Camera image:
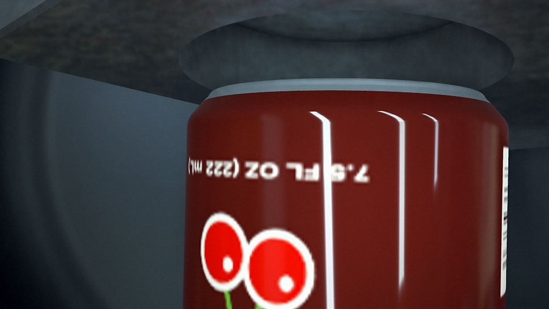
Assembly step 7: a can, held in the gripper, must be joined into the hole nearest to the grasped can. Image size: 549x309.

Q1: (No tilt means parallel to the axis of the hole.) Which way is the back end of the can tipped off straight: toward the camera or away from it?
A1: The back end is tipped away from the camera.

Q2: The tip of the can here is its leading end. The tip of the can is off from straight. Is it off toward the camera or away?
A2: toward

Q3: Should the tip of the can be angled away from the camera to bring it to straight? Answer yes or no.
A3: yes
